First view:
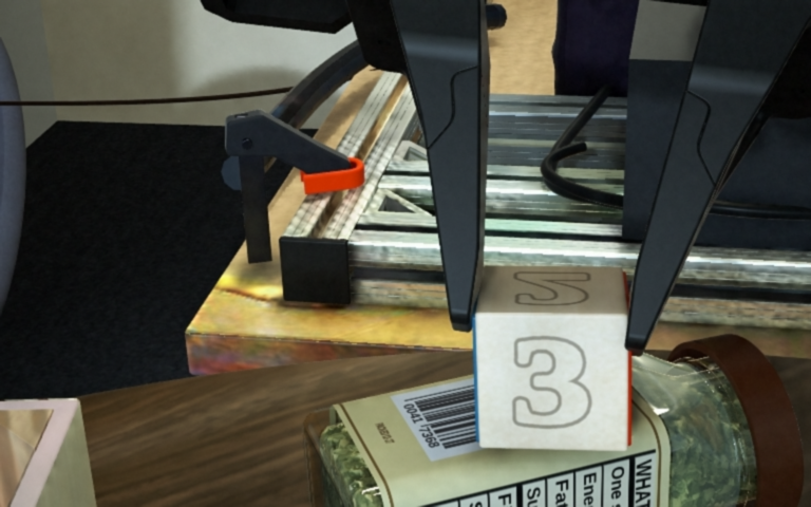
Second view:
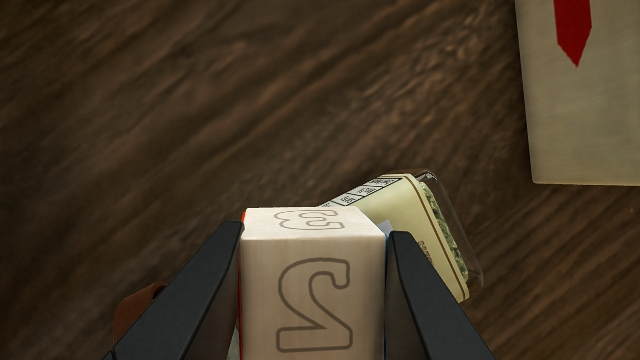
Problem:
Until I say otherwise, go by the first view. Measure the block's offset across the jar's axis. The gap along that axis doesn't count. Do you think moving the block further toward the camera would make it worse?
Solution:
Yes

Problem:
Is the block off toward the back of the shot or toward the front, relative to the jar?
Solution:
Toward the front

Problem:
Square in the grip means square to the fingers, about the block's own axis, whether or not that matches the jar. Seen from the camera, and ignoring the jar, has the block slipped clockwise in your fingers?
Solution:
No

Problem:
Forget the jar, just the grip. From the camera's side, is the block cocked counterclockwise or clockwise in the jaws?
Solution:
counterclockwise

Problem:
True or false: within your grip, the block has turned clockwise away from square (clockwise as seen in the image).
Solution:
False

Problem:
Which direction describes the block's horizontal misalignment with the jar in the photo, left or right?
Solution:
Right

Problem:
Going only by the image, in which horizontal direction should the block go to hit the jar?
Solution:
Leftward

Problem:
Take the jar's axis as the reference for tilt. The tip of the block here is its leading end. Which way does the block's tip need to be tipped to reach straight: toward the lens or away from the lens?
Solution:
Away from the lens, by 7°.

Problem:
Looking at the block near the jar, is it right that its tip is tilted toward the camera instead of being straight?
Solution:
Yes

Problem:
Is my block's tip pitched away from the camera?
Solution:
No.
